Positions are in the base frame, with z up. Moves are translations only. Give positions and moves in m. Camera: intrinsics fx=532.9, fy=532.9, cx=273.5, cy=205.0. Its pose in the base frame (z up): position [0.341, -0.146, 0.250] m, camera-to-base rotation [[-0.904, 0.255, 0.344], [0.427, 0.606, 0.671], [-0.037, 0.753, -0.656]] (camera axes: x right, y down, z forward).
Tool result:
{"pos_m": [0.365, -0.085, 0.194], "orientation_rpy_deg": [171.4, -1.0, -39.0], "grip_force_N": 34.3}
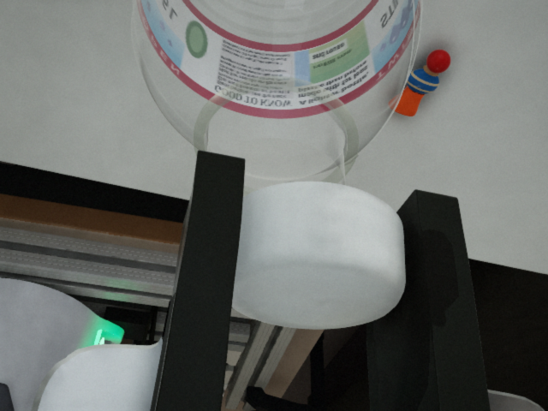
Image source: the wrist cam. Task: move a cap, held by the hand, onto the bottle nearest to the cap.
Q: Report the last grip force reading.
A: 34.3 N

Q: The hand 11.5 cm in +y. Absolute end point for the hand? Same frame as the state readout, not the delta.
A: [0.365, 0.030, 0.194]
